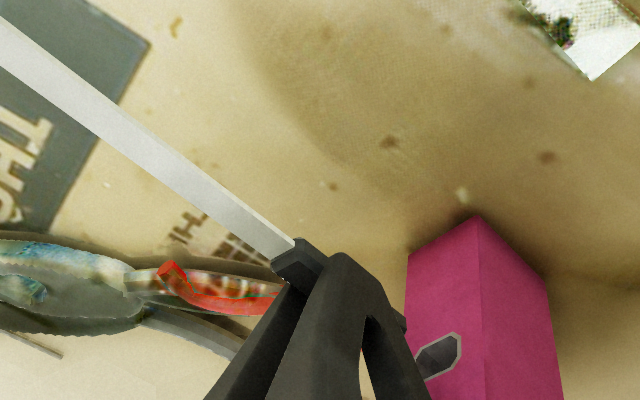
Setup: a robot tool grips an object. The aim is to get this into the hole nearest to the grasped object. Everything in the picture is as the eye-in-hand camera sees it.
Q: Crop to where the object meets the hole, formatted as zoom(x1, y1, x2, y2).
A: zoom(340, 280, 460, 400)
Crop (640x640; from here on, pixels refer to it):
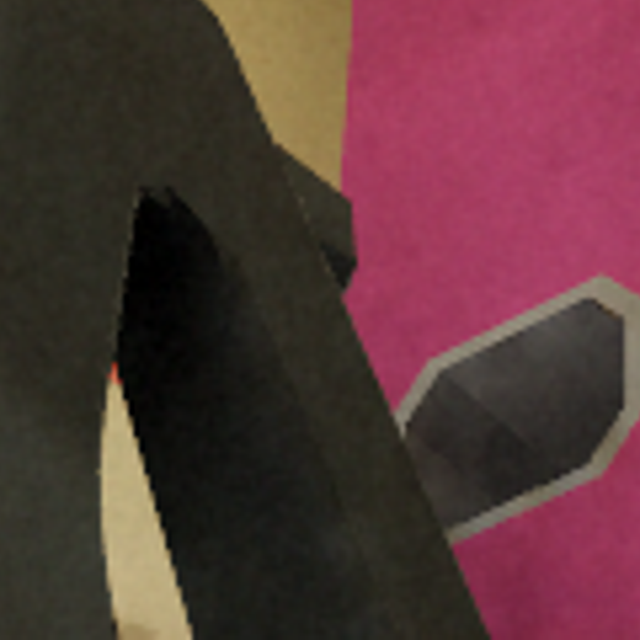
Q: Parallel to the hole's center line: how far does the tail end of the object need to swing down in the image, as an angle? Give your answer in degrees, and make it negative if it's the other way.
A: -3
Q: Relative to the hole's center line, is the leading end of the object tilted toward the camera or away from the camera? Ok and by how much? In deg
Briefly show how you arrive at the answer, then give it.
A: Leading end at [286, 286]
10 mm back along its center line: [146, 181]
If it were straight, that would be at [130, 152]
The difference has a component of 25.7 px toward the camera
At about 11.63 px/mm, that's 25.7 / 11.63 = 2.2 mm
Its tail end leans asin(2.2 / 10) = 13° that way, so its leading end points away from the camera
So: Away, 13°
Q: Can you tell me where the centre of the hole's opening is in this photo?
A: [511, 415]
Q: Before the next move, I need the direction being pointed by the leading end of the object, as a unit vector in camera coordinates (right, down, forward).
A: [0.65, 0.54, 0.54]
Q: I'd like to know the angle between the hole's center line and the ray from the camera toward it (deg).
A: 54°
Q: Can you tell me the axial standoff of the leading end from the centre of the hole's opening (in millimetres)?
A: 13.3 mm
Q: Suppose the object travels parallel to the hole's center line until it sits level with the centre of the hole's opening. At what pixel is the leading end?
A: [484, 454]
